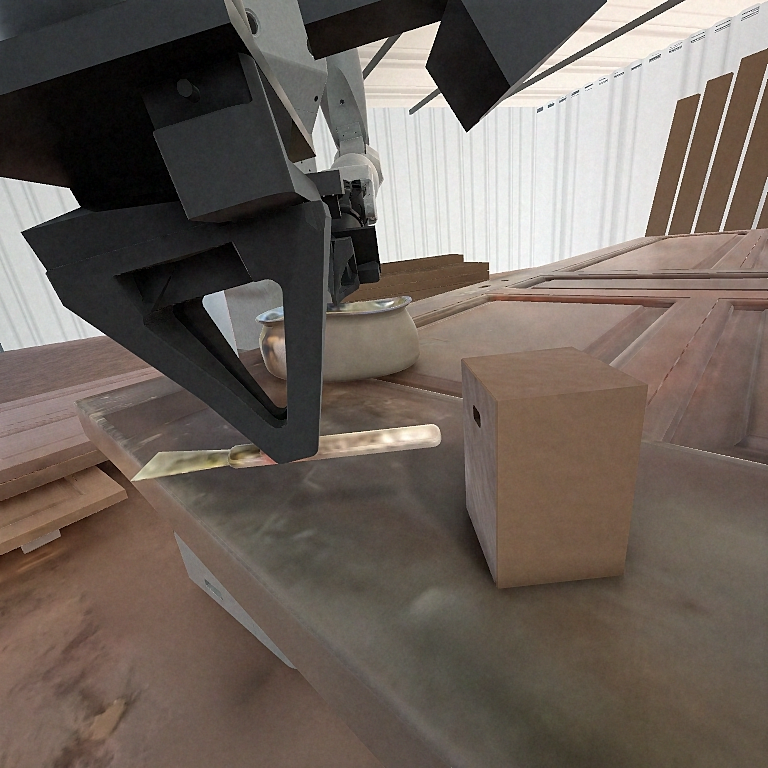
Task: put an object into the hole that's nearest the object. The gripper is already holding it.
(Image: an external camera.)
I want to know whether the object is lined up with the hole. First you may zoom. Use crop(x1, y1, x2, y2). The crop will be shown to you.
crop(330, 330, 500, 500)
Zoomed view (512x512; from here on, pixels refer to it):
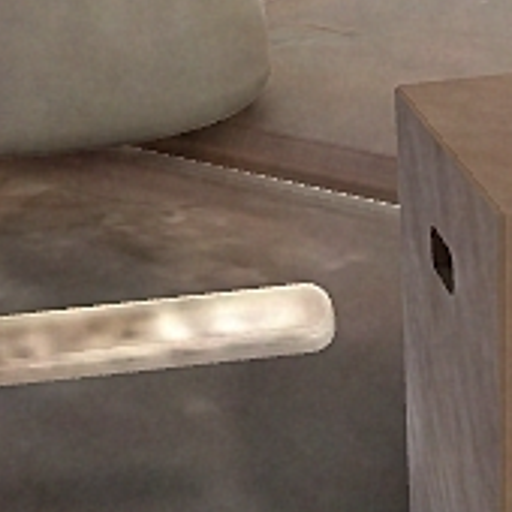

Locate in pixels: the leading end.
(333, 314)

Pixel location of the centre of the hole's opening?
(442, 259)

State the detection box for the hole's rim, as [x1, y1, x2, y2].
[430, 225, 453, 295]

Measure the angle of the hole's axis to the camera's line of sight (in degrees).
77°

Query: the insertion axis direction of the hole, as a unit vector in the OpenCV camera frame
[0.99, -0.11, 0.00]

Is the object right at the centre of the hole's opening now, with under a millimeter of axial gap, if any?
No

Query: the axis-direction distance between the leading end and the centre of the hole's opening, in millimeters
13.1 mm

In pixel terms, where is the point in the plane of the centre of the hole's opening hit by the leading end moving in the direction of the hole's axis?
(443, 302)

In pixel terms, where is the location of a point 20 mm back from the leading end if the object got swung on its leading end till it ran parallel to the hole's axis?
(164, 333)

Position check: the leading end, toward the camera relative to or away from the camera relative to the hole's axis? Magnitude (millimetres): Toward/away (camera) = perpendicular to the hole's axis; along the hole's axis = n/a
Away, 2.4 mm

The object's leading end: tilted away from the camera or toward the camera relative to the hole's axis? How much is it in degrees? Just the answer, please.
0°

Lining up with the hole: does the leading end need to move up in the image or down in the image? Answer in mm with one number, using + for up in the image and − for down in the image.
5.0

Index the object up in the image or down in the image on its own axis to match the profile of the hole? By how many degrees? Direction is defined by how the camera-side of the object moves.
Up, 23°
